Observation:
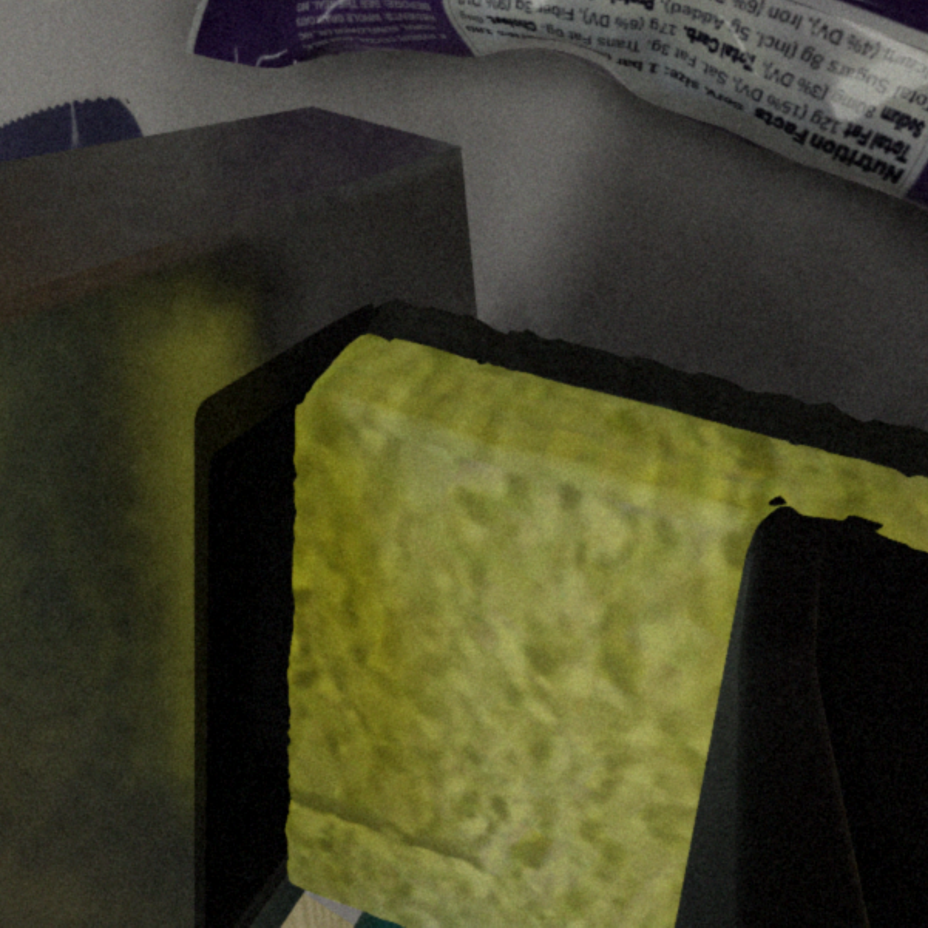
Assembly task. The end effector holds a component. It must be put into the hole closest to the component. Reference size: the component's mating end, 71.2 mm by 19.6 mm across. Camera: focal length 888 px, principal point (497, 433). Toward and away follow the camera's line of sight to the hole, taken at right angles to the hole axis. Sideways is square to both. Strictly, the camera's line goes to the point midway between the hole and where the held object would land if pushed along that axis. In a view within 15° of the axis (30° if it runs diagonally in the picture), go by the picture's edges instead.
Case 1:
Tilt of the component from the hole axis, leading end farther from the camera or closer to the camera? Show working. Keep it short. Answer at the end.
If it were straight, the component would be seen about 69° from end-on
It's seen about 74° from end-on
Its rear end leans 74 - 69 = 5° farther from the camera, so its leading end points closer to the camera
=> Closer
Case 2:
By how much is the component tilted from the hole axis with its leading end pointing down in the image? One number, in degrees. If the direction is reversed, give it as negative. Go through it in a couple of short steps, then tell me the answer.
Leading end at (314, 619)
30 mm back along its center line: (584, 704)
If it were straight, that would be at (574, 733)
The difference has a component of 32.7 px up in the image
At about 10.22 px/mm, that's 32.7 / 10.22 = 3.2 mm
Its rear end leans asin(3.2 / 30) = 6° that way, so its leading end points down in the image
=> +6
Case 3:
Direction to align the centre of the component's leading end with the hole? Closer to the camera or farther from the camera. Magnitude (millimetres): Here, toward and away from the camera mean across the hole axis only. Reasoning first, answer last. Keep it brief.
Leading end at (314, 619), hole at (276, 686)
Gap along the axis ≈ 4.5 mm
Pushed straight in, it lands at (279, 604)
Its miss has a component of 34.3 px closer to the camera
Scale that way ≈ 3.4 px/mm
Offset = 34.3 / 3.4 = 10.1 mm
=> Farther, 10.1 mm
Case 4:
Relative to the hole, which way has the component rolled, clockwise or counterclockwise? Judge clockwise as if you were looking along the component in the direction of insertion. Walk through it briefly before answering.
Across its leading end, its midline runs from (273, 683) to (348, 565)
Matched to the hole, that would run from (273, 678) to (348, 569)
So it's rolled about 4° counterclockwise
=> Counterclockwise
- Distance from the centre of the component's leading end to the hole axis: 12.9 mm
